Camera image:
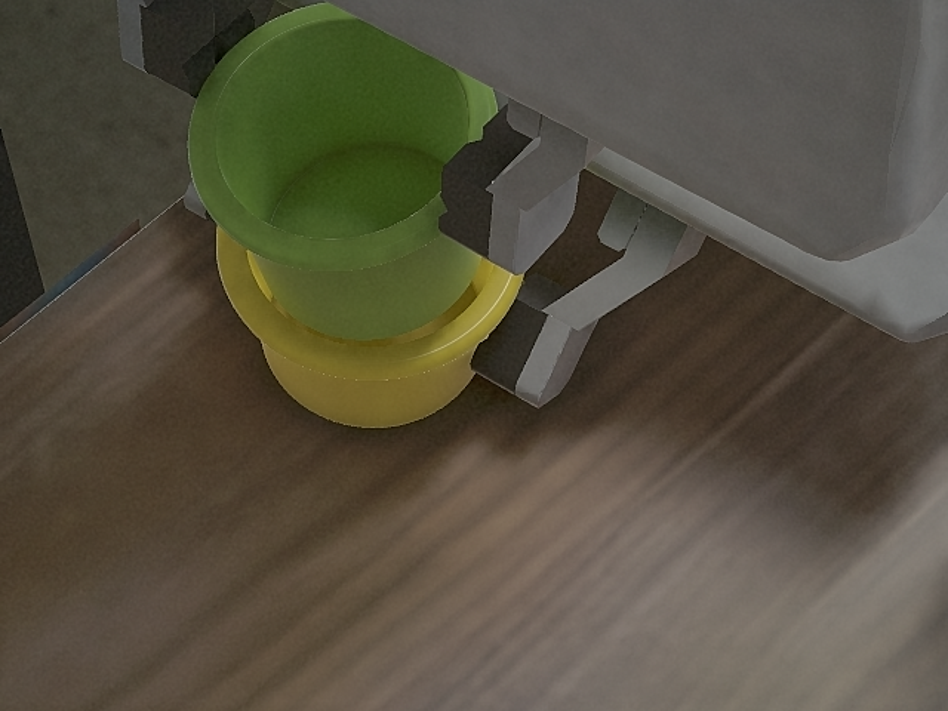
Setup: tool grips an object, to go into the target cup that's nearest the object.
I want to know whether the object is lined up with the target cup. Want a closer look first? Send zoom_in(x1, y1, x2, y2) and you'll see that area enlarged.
zoom_in(120, 30, 590, 500)
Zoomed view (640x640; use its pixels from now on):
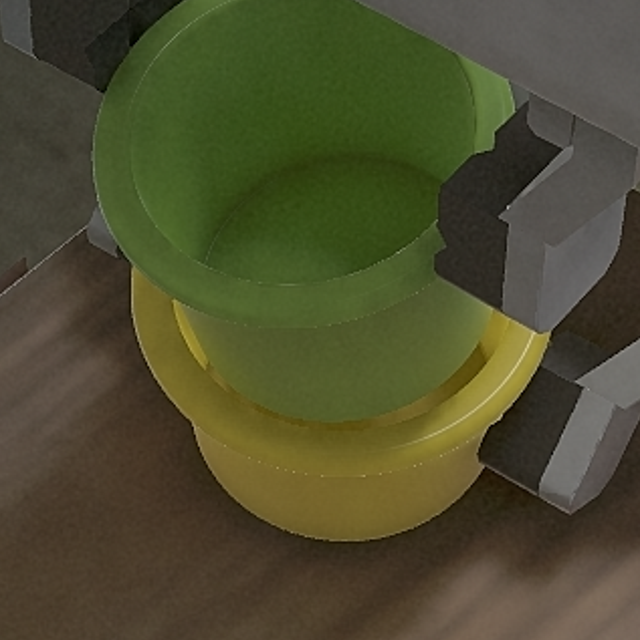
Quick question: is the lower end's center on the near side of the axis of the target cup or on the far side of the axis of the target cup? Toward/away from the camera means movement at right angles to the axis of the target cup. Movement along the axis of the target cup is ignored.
Near side
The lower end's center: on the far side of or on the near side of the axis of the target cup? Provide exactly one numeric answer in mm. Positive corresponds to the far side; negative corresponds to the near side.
-4.0
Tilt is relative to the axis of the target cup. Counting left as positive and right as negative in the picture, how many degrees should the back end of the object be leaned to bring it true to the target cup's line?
-7°
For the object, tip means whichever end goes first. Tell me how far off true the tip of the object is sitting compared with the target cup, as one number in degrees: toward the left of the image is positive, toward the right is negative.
-7°
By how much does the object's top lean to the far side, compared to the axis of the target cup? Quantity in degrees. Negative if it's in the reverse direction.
1
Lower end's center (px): (343, 286)
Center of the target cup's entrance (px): (343, 276)
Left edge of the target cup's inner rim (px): (170, 281)
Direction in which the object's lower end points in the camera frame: [0.10, 0.46, 0.88]
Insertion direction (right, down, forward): [-0.02, 0.45, 0.89]
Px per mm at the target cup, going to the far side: 6.7
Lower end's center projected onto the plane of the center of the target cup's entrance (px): (343, 303)
